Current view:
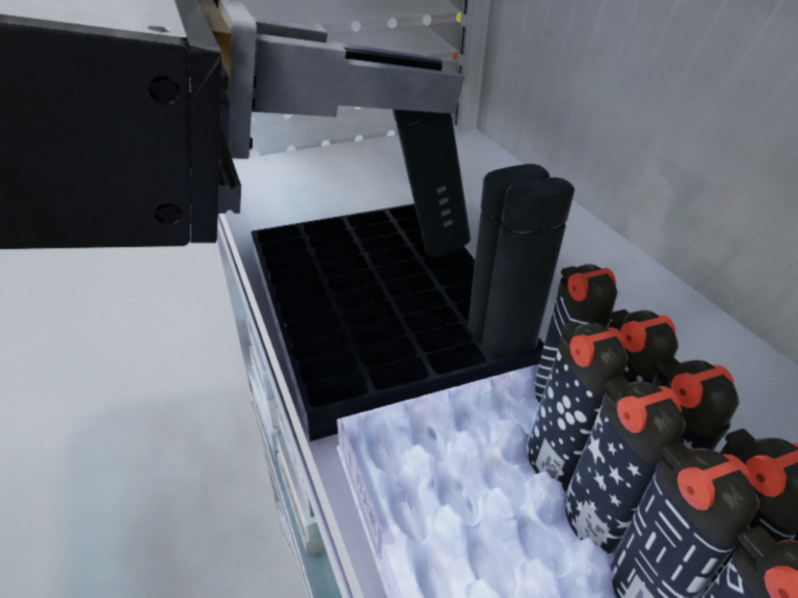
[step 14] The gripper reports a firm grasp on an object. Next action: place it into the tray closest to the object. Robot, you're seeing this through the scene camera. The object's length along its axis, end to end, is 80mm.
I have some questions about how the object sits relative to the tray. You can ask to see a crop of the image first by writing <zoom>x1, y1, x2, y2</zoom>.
<zoom>270, 70, 630, 430</zoom>
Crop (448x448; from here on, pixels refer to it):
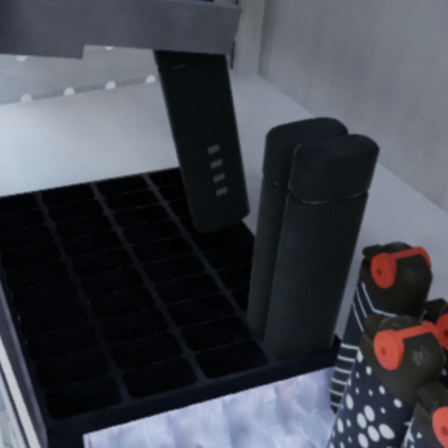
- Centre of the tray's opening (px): (214, 229)
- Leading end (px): (222, 219)
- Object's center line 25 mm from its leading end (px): (211, 165)
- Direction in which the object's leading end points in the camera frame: [0.21, 0.69, 0.69]
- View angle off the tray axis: 56°
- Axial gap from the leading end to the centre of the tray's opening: 3.5 mm
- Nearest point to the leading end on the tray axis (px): (215, 222)
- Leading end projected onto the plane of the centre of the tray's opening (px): (221, 227)
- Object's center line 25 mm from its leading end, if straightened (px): (227, 160)
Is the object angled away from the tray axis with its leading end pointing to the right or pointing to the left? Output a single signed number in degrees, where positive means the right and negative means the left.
12
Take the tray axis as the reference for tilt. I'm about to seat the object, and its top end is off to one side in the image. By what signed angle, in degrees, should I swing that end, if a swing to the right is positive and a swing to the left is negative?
12°
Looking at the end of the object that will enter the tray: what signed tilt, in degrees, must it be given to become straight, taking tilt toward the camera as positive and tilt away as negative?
8°
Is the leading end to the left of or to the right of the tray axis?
Right
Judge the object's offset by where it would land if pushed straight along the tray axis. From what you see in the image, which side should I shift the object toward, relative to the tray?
The left
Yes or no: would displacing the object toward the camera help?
Yes
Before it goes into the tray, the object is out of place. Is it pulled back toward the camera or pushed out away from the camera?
Pushed out
